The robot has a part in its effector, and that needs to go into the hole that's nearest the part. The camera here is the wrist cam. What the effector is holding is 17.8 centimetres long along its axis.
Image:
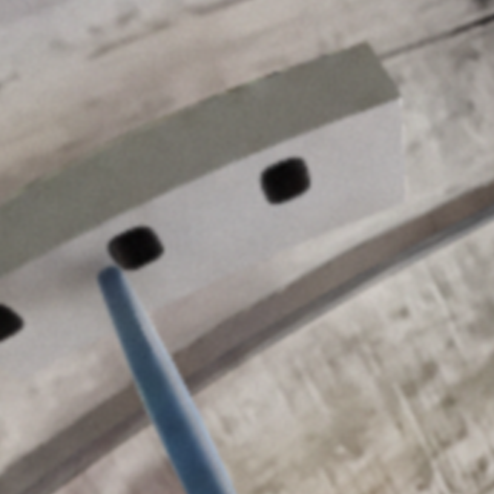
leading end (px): (107, 269)
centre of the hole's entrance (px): (136, 248)
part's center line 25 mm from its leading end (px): (145, 351)
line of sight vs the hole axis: 59 degrees
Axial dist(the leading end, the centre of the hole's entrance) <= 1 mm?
yes
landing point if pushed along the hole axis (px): (105, 266)
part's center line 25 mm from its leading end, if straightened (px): (148, 364)
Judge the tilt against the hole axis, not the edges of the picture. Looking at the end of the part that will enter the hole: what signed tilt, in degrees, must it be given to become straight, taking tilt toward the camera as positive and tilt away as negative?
12°
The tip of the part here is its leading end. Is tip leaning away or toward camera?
away
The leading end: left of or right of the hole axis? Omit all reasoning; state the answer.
left
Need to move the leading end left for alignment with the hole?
no
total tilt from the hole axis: 12 degrees
